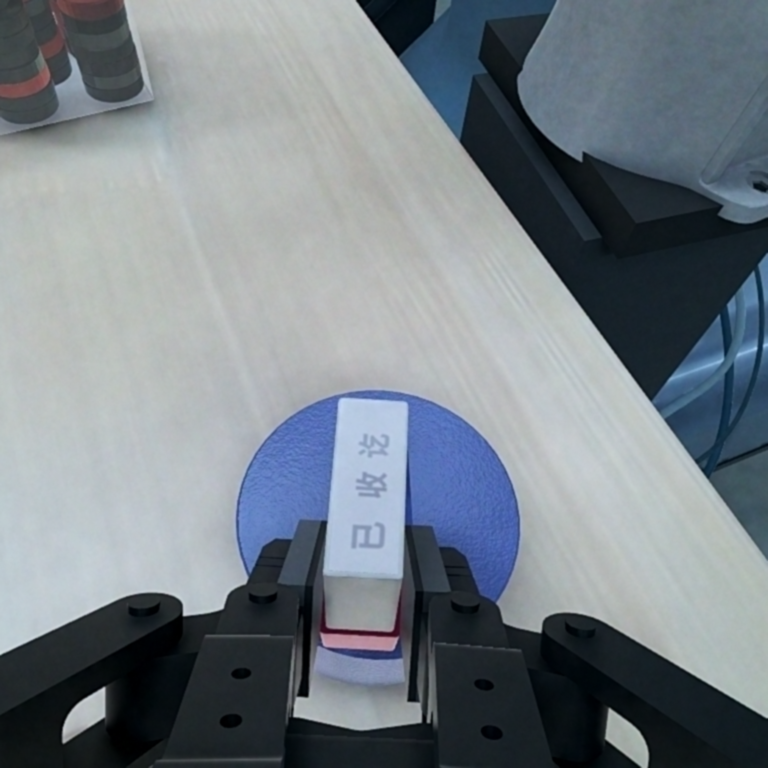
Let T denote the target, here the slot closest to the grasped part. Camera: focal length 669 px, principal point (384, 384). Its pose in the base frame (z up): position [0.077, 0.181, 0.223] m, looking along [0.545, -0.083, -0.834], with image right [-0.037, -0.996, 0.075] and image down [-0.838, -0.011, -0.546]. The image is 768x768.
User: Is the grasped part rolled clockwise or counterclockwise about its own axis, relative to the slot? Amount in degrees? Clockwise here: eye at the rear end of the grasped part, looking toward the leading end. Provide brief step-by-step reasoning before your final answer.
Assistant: Across its leading end, its midline runs from (329, 568) to (397, 572)
Matched to the slot, that would run from (329, 571) to (397, 569)
So it's rolled about 5° clockwise
=> 5° clockwise
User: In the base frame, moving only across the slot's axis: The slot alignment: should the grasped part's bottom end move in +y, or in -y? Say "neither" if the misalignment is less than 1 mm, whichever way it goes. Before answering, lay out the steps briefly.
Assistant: Move right ≈ 1.6 mm, along [-0.19, -0.98, 0.00]
Move away from the camera ≈ 22.2 mm, along [0.98, -0.19, 0.00]
y: 1.6 × -0.98 + 22.2 × -0.19 = -5.8 mm
=> -y
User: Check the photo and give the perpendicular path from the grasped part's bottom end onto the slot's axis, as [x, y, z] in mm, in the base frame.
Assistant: [21.5, -5.8, 0.0]
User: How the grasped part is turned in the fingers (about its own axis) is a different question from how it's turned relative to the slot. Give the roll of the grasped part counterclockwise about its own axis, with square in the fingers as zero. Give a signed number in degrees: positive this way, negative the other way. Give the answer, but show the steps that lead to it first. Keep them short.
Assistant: Across its leading end, its midline runs from (329, 568) to (397, 572)
Square in the fingers, that would run from (329, 569) to (397, 572)
So it's rolled about 1° clockwise
=> -1
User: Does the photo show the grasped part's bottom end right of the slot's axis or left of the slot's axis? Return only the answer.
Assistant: Left
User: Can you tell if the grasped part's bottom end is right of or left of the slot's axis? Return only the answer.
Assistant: Left
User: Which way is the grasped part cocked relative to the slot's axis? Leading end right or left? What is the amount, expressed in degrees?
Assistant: 1° right
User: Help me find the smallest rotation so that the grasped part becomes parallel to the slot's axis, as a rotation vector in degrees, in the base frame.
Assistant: [2, 4, 0]
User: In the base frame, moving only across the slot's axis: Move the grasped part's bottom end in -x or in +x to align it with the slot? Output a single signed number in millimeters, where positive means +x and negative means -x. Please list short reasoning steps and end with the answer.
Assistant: Move right ≈ 1.6 mm, along [-0.19, -0.98, 0.00]
Move away from the camera ≈ 22.2 mm, along [0.98, -0.19, 0.00]
x: 1.6 × -0.19 + 22.2 × 0.98 = 21.5 mm
=> 21.5
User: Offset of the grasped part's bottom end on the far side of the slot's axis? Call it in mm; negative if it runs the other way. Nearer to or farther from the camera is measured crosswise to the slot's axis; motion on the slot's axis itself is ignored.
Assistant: -22.2
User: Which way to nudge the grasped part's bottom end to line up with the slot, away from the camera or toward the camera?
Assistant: Away
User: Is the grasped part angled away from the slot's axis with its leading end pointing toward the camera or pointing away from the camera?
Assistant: Away
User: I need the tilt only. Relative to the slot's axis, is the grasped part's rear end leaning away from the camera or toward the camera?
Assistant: Toward
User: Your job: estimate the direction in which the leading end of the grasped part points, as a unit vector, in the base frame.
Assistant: [0.07, -0.04, -1.00]
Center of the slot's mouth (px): (380, 508)
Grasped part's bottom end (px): (363, 570)
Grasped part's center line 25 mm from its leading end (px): (364, 544)
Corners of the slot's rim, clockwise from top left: (347, 448), (407, 448), (415, 575), (348, 576)
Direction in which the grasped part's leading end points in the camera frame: [-0.04, 0.48, 0.87]
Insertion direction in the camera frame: [-0.08, 0.55, 0.83]
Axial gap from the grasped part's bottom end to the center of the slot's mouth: 10.4 mm
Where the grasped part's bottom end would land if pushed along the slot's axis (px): (361, 582)
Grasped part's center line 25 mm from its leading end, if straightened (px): (368, 536)
